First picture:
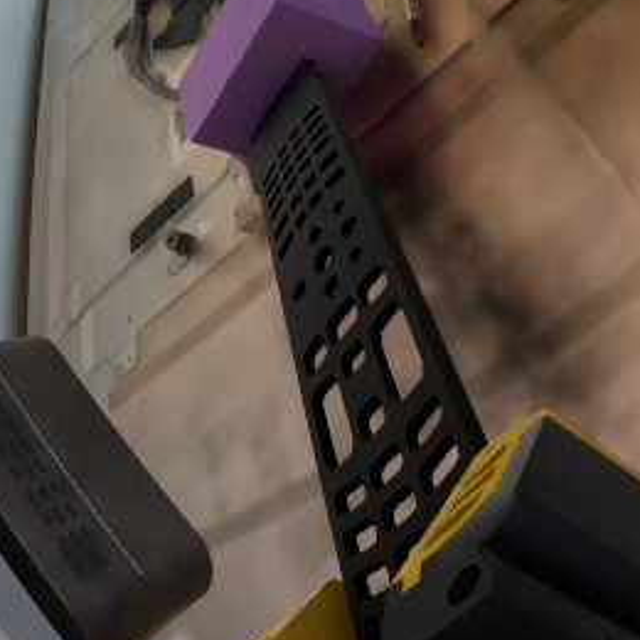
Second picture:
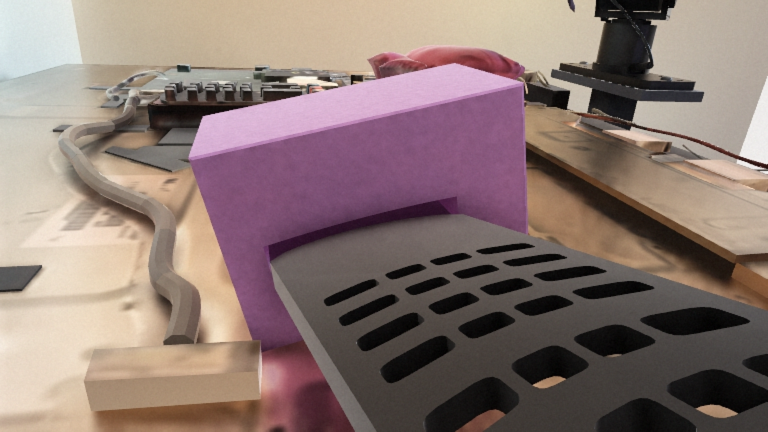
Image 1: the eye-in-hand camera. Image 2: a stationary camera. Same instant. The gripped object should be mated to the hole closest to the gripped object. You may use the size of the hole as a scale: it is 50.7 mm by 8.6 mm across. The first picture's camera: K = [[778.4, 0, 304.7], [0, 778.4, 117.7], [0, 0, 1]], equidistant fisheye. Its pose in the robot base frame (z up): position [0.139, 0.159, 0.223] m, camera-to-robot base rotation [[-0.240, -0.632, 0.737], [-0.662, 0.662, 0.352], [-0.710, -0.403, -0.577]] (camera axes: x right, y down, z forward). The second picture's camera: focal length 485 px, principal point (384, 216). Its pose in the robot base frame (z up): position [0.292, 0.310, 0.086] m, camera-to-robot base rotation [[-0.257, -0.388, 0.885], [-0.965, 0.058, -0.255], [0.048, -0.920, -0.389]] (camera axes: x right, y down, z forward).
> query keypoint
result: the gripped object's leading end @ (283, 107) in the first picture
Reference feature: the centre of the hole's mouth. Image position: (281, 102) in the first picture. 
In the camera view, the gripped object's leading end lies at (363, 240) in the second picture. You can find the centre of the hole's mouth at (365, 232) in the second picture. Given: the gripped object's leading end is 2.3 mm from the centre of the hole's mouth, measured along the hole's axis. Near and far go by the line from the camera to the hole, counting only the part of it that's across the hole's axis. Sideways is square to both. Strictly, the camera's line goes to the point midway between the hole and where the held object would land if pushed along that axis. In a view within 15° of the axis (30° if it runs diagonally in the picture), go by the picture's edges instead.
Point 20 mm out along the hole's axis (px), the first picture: (292, 131)
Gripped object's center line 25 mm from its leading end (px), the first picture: (291, 133)
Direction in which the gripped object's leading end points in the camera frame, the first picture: [-0.16, -0.44, 0.88]
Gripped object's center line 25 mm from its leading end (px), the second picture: (405, 267)
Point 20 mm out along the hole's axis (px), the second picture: (386, 270)
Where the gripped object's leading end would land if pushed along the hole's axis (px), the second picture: (361, 236)
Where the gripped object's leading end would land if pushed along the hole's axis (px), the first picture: (282, 104)
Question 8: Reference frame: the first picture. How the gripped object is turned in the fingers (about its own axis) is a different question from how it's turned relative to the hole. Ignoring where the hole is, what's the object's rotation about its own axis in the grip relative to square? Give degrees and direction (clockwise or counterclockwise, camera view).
4° counterclockwise
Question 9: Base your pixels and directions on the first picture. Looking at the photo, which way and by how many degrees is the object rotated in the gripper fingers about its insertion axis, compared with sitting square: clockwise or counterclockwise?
counterclockwise, 4°
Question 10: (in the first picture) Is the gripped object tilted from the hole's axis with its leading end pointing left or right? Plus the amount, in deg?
Right, 1 degree
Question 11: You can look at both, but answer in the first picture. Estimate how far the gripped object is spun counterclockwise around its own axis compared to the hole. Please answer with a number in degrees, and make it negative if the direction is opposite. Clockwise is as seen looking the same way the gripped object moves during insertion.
-5
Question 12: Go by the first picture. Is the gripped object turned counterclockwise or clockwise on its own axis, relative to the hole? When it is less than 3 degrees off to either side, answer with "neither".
Clockwise
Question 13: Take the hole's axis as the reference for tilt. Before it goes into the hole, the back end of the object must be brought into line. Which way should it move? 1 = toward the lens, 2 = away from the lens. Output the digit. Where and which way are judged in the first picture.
2
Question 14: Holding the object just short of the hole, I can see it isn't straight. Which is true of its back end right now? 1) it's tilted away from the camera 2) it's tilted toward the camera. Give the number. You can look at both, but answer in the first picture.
2
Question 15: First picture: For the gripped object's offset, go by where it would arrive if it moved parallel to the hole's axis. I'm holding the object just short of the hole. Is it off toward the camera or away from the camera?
It's off away from the camera.
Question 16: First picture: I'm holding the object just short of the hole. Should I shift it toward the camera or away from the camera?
I should shift it toward the camera.
